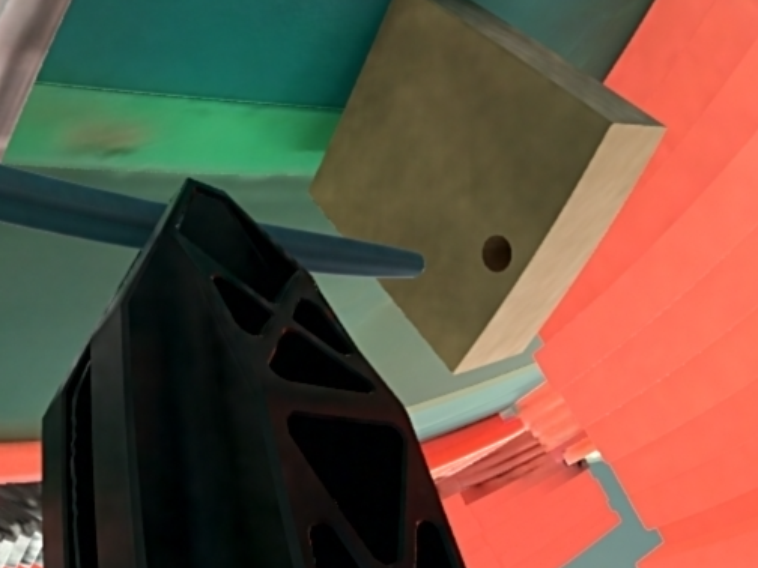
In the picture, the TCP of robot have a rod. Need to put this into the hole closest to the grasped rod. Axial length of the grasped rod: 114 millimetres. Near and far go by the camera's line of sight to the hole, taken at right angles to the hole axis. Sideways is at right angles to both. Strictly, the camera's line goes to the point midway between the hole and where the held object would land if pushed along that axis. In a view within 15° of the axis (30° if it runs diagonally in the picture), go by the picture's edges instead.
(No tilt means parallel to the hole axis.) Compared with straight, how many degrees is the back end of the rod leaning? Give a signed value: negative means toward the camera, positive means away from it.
-10°
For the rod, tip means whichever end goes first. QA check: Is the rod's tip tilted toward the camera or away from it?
The tip is tilted 10° away from the camera.
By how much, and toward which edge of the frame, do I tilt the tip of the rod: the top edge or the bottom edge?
8° toward the top edge
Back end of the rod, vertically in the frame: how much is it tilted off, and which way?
8°, up
